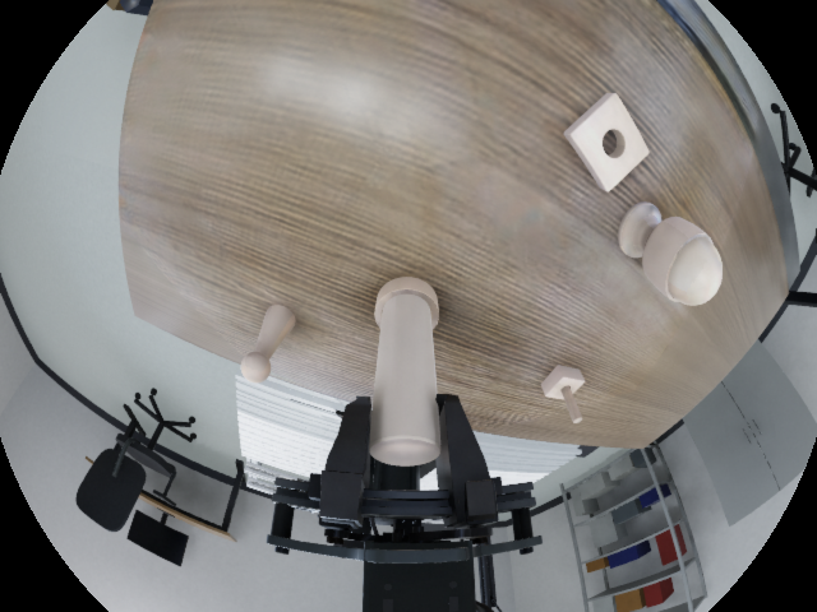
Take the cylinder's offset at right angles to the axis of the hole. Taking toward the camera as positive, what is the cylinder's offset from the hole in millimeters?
5.6 mm
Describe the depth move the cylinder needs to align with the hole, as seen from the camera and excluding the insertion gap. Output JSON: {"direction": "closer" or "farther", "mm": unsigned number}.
{"direction": "farther", "mm": 5.6}
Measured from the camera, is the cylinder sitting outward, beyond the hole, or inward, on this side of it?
Inward
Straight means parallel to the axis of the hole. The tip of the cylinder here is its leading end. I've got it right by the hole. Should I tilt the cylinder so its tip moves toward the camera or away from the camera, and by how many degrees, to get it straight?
Tip away from the camera, 2°
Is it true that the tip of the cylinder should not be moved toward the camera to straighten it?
Yes
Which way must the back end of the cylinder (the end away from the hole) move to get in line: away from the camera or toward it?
Toward it
